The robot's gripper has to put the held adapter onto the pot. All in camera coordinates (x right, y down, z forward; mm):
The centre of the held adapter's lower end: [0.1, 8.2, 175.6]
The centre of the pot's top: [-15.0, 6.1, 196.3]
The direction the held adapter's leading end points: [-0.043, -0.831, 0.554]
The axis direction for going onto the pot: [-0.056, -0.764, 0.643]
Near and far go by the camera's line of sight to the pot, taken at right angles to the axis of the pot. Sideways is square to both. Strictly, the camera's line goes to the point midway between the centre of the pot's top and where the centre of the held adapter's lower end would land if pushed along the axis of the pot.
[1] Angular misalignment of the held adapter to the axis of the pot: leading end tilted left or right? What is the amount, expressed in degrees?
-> right, 1°
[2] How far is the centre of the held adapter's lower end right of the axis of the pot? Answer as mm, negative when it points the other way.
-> 14.1
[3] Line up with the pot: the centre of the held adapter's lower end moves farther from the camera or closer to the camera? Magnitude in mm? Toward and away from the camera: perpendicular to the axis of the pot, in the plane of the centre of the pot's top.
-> farther, 14.6 mm
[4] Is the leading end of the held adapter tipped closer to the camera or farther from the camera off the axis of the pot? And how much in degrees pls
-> closer, 6°
